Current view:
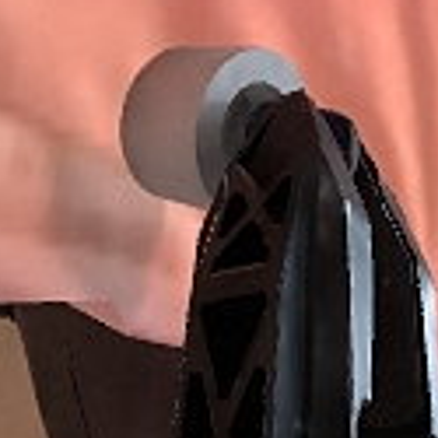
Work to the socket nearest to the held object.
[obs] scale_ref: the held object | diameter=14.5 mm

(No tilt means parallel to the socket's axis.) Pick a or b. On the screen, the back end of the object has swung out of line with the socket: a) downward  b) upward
a
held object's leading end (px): (269, 135)
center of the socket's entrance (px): (258, 131)
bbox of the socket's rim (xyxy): [221, 81, 291, 183]
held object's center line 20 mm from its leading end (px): (344, 152)
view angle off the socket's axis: 45°
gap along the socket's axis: 1.2 mm
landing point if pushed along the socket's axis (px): (265, 135)
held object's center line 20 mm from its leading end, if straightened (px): (345, 146)
